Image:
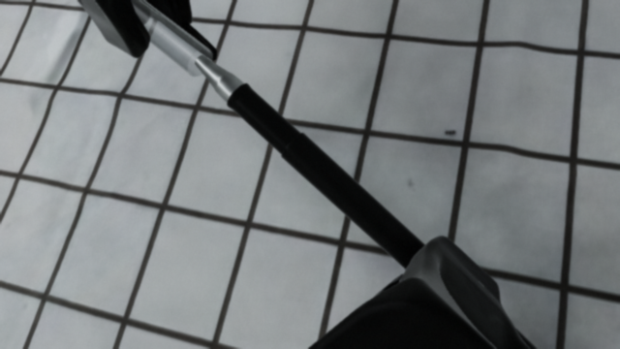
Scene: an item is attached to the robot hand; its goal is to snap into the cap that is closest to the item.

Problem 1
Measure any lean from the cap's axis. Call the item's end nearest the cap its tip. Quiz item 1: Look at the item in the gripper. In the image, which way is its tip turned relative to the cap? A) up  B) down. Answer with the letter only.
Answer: A
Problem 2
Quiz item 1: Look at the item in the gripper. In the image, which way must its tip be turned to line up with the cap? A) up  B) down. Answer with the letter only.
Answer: B
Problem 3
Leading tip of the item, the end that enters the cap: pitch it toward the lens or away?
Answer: Away
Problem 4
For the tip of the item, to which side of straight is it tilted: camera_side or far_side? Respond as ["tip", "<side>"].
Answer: ["tip", "camera_side"]
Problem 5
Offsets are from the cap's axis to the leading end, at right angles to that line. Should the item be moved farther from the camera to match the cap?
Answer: Yes
